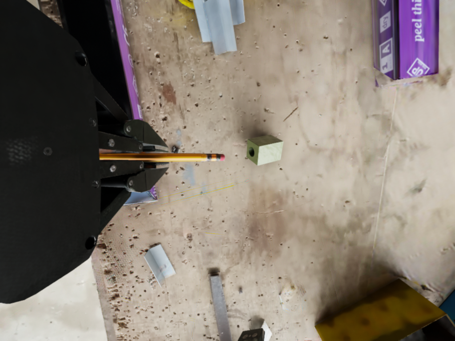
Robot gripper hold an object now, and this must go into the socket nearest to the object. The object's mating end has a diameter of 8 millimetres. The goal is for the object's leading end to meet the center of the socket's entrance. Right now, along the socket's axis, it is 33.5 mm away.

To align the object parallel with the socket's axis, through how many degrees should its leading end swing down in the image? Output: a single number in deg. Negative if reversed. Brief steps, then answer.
Leading end at (224, 157)
50 mm back along its center line: (176, 157)
If it were straight, that would be at (177, 167)
The difference has a component of 10.4 px up in the image
At about 1.04 px/mm, that's 10.4 / 1.04 = 10.0 mm
Its tail end leans asin(10.0 / 50) = 12° that way, so its leading end points down in the image
Final answer: -12
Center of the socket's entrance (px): (251, 151)
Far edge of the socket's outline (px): (249, 152)
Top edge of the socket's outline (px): (250, 146)
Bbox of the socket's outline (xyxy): [248, 146, 254, 156]
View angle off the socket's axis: 59°
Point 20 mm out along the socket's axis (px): (235, 155)
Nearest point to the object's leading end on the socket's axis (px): (224, 157)
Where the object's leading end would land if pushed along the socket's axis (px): (251, 151)
